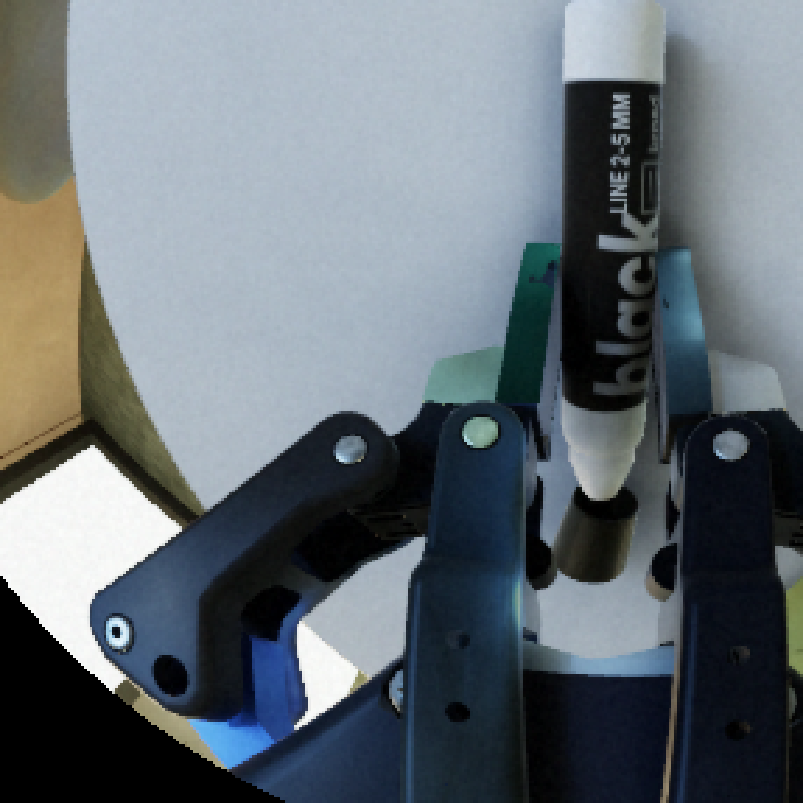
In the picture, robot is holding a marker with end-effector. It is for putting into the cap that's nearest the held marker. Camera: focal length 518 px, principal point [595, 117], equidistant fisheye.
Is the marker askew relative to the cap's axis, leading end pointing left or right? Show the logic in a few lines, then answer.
Leading end at [600, 489]
50 mm back along its center line: [607, 298]
If it were straight, that would be at [648, 301]
The difference has a component of 40.8 px left
At about 5.01 px/mm, that's 40.8 / 5.01 = 8.1 mm
Its back end leans asin(8.1 / 50) = 9° that way, so its leading end points right
Answer: Right
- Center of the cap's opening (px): [605, 500]
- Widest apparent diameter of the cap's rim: 62 px
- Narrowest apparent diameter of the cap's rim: 38 px
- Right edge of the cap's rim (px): [636, 507]
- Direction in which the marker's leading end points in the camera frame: [-0.02, 1.00, -0.01]
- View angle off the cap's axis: 49 degrees
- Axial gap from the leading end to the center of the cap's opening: 3.6 mm
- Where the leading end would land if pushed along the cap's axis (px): [597, 499]
